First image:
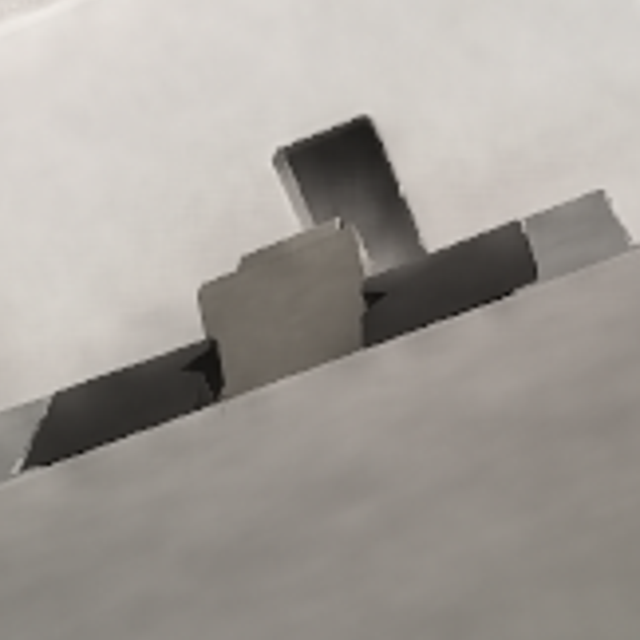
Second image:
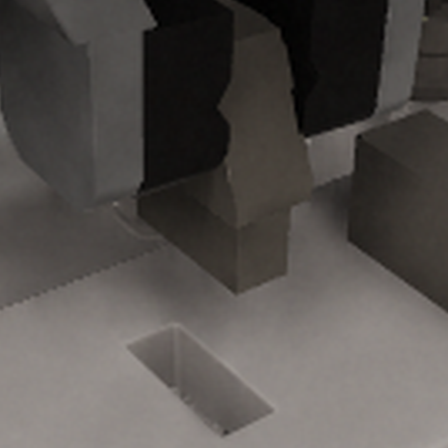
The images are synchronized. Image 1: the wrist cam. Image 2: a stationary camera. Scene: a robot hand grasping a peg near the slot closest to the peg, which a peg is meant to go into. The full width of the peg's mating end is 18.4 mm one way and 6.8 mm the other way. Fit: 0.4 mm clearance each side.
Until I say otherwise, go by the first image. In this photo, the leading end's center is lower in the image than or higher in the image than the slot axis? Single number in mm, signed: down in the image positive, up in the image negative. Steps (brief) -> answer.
Leading end at [345, 366], slot at [371, 259]
Gap along the axis ≈ 15.9 mm
Pushed straight in, it lands at [343, 301]
Its miss has a component of 41.5 px down in the image
Scale that way ≈ 13.66 px/mm
Offset = 41.5 / 13.66 = 3.0 mm
=> +3.0
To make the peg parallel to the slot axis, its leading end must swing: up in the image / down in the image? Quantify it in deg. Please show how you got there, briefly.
Leading end at [345, 366]
10 mm back along its center line: [345, 414]
If it were straight, that would be at [346, 414]
The difference has a component of 0.6 px down in the image
At about 15.95 px/mm, that's 0.6 / 15.95 = 0.0 mm
Its back end leans asin(0.0 / 10) = 0° that way
=> 0°
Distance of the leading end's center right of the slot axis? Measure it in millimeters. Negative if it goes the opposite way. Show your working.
Leading end at [345, 366], slot at [371, 259]
Gap along the axis ≈ 15.9 mm
Pushed straight in, it lands at [343, 301]
Its miss has a component of 28.9 px left
Scale that way ≈ 14.12 px/mm
Offset = 28.9 / 14.12 = 2.0 mm
=> -2.0
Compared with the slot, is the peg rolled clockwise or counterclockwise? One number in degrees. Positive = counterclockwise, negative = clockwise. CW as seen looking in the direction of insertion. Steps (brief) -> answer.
Across its leading end, its midline runs from [296, 385] to [394, 346]
Matched to the slot, that would run from [296, 385] to [394, 346]
So it's rolled about 0°
=> 0
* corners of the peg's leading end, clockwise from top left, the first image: [239, 257], [338, 216], [448, 471], [351, 509]
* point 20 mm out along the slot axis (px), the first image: [378, 337]
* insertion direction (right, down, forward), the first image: [-0.05, -0.26, 0.96]
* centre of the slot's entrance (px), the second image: [198, 376]
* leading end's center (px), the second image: [210, 243]
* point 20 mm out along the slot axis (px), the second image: [198, 229]
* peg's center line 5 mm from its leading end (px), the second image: [210, 204]
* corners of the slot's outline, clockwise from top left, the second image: [123, 344], [176, 321], [276, 409], [222, 436]
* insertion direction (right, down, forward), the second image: [-0.07, 0.77, 0.63]
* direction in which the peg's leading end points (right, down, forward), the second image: [-0.08, 0.77, 0.63]
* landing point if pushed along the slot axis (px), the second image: [209, 356]
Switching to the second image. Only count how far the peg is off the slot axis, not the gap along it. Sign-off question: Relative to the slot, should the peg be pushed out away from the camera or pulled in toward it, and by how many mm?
In toward the camera, 3.4 mm
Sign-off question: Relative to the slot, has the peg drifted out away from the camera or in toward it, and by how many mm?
Out away from the camera, 3.4 mm
